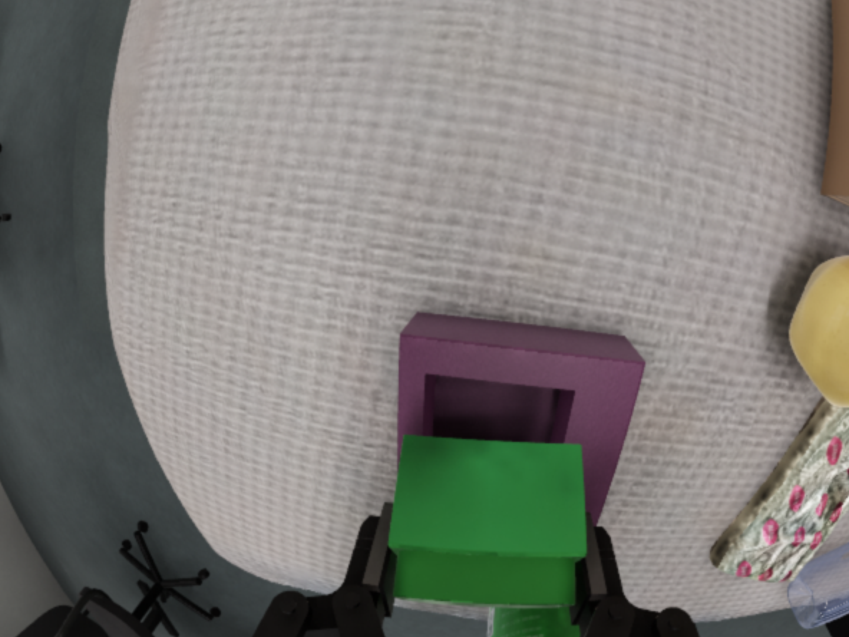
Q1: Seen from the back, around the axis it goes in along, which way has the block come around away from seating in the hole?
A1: Counterclockwise
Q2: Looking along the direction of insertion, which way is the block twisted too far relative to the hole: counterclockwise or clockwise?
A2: counterclockwise
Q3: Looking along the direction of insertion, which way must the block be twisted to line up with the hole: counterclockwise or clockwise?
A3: clockwise
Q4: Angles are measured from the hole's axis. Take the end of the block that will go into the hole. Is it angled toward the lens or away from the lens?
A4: Toward the lens
